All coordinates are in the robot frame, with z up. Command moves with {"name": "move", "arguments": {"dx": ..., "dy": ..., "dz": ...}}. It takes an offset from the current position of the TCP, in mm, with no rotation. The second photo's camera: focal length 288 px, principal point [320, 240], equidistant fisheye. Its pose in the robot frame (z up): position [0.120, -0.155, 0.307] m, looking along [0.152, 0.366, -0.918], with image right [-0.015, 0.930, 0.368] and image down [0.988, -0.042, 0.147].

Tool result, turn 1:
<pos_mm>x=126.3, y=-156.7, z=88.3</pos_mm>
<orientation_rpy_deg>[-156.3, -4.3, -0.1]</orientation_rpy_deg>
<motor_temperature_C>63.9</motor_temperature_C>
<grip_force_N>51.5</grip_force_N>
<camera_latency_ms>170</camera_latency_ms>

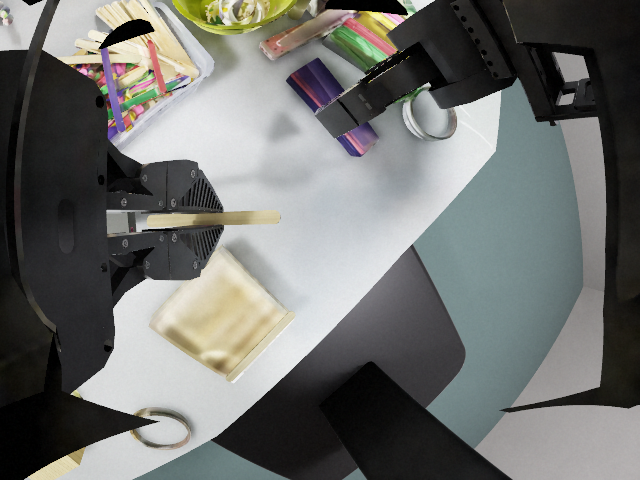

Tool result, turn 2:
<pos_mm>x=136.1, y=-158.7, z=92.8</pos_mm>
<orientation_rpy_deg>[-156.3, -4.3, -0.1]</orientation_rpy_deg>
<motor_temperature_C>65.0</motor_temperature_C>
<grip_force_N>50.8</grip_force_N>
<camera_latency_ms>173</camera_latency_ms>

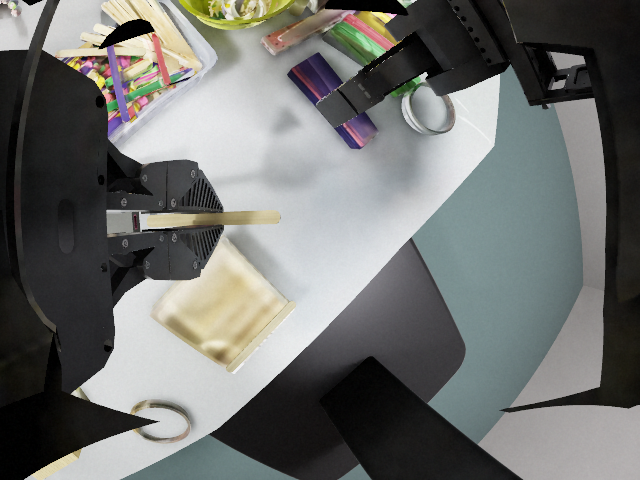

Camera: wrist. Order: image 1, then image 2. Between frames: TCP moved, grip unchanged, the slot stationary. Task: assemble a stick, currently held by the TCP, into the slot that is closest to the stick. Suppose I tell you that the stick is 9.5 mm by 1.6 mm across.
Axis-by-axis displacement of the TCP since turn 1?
x=9.8, y=-2.0, z=4.5
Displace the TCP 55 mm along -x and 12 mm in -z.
{"name": "move", "arguments": {"dx": -55.0, "dy": 0.0, "dz": -12.0}}
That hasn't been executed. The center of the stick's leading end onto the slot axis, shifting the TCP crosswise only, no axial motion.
{"name": "move", "arguments": {"dx": 0.0, "dy": 0.0, "dz": 0.1}}
